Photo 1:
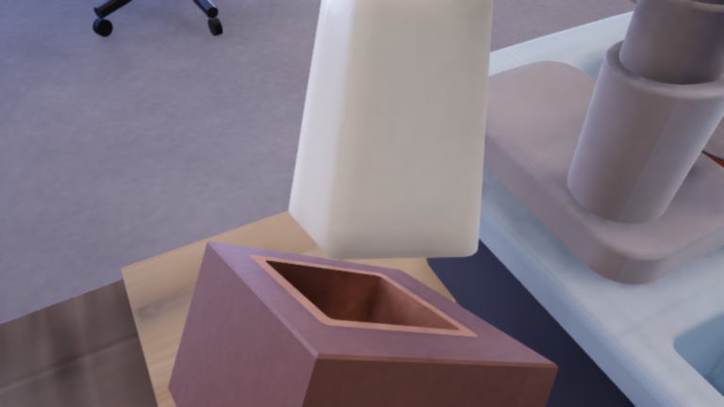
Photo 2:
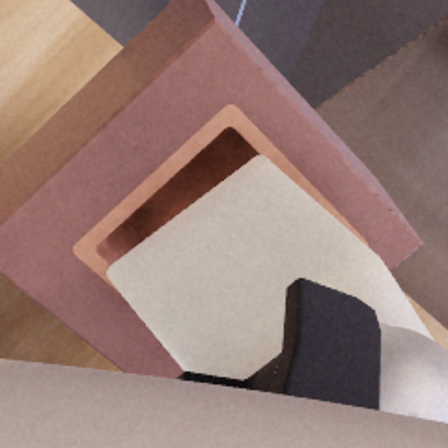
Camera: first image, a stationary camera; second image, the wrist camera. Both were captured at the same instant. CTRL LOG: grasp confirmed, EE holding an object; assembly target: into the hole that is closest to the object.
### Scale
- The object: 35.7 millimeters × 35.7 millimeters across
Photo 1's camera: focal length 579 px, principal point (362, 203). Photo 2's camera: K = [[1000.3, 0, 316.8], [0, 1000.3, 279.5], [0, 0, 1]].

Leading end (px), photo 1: (376, 236)
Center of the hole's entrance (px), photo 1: (359, 293)
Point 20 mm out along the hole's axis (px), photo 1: (383, 216)
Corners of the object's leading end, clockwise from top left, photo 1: (287, 216), (410, 217), (477, 259), (329, 263)
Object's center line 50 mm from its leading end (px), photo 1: (400, 21)
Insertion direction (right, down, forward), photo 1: [-0.28, 0.95, 0.11]
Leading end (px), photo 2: (235, 280)
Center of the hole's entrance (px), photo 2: (224, 248)
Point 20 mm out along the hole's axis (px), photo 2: (237, 292)
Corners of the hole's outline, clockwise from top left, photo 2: (92, 250), (229, 123), (350, 246), (220, 360)
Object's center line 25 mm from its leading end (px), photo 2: (277, 323)
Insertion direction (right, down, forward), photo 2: [-0.20, -0.43, 0.88]
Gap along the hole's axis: 1.47 cm
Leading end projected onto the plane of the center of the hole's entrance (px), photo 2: (225, 249)
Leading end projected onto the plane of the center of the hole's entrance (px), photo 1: (359, 293)
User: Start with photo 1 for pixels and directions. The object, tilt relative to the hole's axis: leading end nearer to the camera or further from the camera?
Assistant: Further
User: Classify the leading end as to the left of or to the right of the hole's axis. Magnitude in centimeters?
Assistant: Left, 0.02 cm
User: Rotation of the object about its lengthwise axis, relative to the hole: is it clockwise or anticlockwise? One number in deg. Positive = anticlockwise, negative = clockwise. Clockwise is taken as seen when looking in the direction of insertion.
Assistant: -10
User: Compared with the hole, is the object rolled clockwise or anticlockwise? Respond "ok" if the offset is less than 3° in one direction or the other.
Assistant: Clockwise
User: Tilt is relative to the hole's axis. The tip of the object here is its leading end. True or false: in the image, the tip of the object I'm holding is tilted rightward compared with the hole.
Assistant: True
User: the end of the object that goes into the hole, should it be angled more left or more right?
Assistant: left
